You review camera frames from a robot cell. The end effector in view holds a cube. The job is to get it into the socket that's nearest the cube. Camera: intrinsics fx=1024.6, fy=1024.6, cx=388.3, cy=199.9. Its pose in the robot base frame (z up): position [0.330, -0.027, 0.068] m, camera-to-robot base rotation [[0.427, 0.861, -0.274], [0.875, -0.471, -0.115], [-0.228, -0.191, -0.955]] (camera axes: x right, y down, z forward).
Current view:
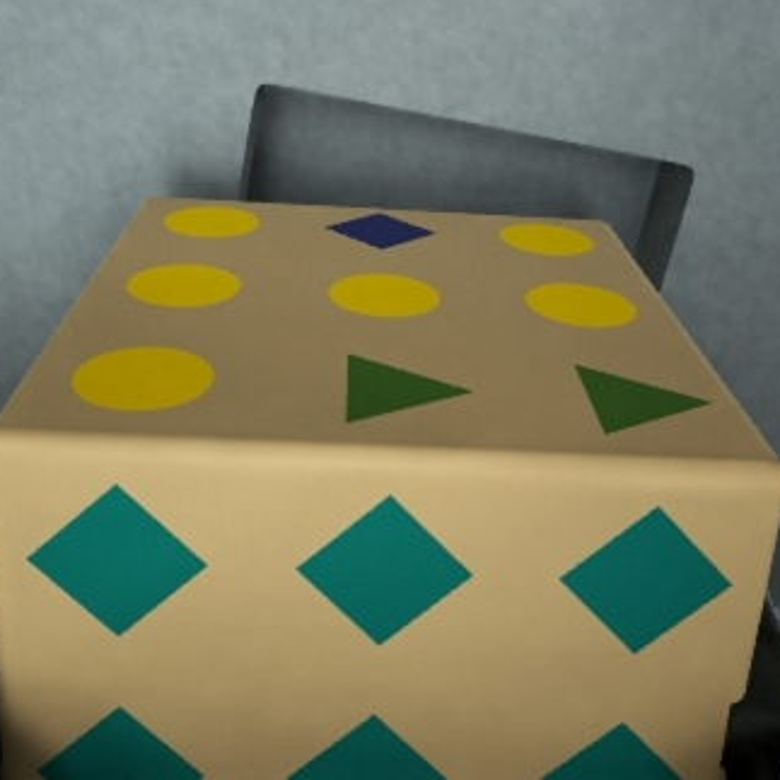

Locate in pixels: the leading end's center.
x=365, y=413

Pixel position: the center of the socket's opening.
x=433, y=327

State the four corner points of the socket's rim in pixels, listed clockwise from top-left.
x=256, y=80, x=698, y=167, x=584, y=538, x=192, y=472

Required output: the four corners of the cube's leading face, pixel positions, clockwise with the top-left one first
x=143, y=193, x=609, y=217, x=557, y=604, x=146, y=589

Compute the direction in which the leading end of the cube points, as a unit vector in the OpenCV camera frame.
[-0.03, -0.30, 0.95]

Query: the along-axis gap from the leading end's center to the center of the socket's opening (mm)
14 mm

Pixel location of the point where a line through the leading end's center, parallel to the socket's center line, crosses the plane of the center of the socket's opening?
x=366, y=364

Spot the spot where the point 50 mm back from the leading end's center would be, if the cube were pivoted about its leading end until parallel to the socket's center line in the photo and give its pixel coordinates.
x=357, y=711

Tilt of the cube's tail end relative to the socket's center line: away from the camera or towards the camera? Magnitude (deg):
Towards, 1°

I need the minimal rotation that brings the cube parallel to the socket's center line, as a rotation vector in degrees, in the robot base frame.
[1, 0, -1]

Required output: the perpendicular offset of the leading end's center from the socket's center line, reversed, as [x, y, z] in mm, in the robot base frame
[-0.3, 11.2, 0.6]

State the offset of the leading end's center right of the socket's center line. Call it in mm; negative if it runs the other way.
-10

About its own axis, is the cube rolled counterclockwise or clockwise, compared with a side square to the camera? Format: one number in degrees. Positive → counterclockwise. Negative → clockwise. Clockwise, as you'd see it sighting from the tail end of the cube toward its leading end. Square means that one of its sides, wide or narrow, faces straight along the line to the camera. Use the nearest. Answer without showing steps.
-4

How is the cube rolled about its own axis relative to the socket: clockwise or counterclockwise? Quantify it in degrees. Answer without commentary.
Counterclockwise, 8°

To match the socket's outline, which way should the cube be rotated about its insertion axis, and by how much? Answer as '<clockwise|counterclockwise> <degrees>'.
clockwise 8

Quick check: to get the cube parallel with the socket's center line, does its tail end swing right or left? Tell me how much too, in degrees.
Left, 1°

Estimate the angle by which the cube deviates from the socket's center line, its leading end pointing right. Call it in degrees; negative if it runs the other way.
-1

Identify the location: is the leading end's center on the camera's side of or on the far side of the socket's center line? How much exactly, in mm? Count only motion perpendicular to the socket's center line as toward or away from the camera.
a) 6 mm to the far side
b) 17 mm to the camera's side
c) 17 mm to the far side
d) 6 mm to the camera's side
a

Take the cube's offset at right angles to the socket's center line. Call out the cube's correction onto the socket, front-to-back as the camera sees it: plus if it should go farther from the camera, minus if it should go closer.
-6 mm
